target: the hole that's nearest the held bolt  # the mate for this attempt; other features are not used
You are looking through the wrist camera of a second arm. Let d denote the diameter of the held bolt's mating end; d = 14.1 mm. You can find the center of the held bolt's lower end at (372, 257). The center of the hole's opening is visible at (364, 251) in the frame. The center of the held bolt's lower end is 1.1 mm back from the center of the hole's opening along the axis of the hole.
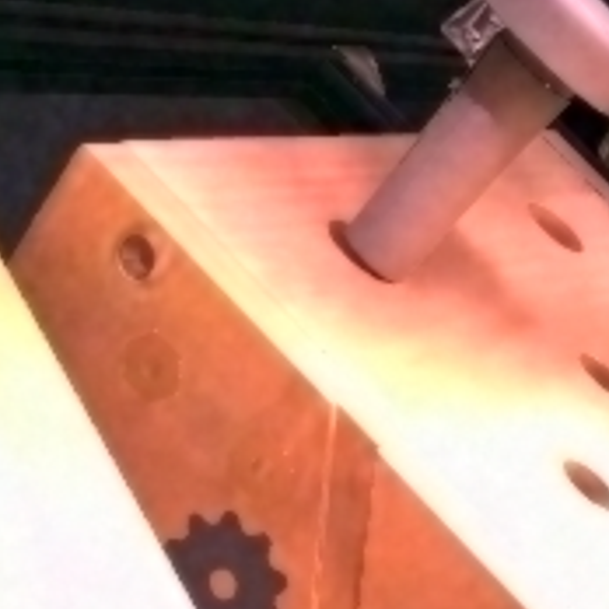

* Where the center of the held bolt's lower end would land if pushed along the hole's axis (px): (368, 262)
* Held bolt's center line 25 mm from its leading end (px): (465, 147)
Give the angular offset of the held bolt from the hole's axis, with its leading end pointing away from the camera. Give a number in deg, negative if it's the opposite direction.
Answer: -5
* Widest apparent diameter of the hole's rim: 92 px
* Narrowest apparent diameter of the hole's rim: 31 px
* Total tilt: 5°
